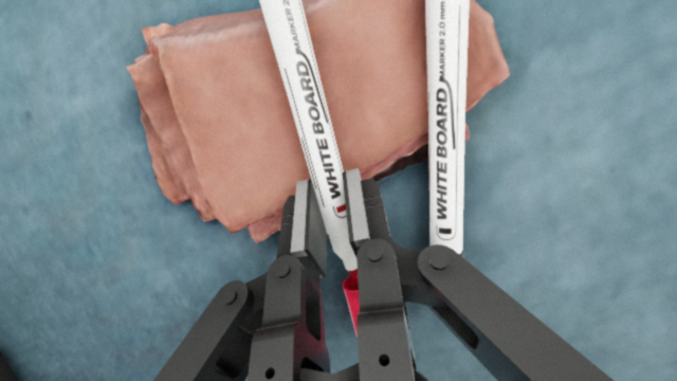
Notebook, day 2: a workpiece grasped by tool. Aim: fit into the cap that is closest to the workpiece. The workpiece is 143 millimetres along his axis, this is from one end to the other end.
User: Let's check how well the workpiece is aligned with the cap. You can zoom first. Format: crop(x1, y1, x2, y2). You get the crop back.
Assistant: crop(320, 210, 430, 320)
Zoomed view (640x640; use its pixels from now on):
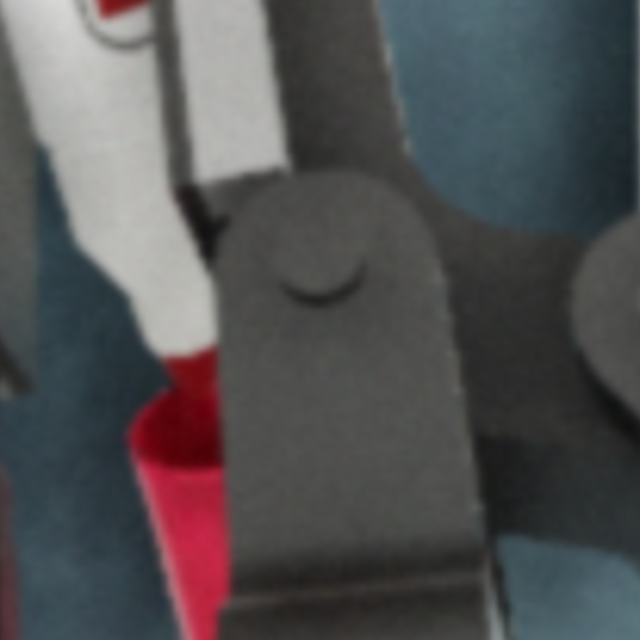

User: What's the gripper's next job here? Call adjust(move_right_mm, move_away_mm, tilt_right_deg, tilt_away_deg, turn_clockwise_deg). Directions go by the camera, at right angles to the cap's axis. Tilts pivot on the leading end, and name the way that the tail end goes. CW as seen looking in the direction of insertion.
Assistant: adjust(0.3, 1.9, -1, 1, 0)
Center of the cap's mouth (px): (213, 420)
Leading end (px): (202, 395)
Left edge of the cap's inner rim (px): (138, 443)
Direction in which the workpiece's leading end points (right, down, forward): [0.24, 0.93, 0.28]
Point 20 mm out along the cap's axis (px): (152, 211)
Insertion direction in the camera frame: [0.26, 0.93, 0.27]
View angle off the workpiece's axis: 57°
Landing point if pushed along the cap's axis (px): (213, 434)
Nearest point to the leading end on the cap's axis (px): (202, 382)
